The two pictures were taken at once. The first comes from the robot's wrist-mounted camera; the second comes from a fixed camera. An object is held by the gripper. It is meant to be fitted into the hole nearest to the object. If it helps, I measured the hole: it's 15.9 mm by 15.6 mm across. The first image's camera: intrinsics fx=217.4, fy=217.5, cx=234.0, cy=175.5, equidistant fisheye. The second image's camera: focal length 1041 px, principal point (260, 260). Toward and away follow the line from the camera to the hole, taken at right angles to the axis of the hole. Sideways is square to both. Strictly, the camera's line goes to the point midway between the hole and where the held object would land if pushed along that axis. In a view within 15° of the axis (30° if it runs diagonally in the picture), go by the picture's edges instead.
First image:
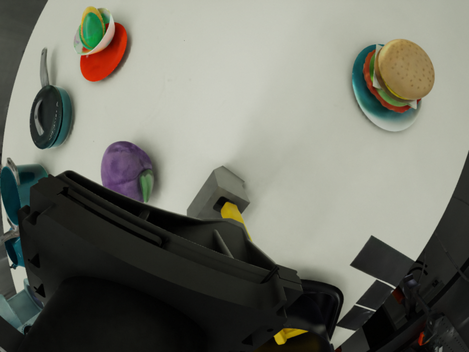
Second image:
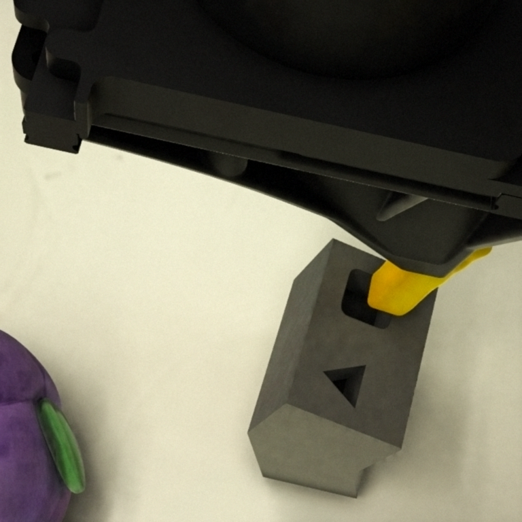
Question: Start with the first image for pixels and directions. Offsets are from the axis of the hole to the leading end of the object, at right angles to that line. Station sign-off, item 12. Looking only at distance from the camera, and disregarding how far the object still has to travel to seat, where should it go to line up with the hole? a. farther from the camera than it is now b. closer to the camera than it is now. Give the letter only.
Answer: b
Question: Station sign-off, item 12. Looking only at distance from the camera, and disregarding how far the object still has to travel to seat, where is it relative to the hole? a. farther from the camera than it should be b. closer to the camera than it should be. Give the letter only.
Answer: a
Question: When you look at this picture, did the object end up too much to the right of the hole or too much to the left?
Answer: right
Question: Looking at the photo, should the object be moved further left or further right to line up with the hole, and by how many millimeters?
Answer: Further left, 3.5 mm
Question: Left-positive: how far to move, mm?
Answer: 3.5 mm
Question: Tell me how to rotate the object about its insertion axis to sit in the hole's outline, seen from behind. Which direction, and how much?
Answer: Clockwise, 5 degrees
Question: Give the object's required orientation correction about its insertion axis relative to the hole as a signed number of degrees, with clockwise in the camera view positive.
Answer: 5°
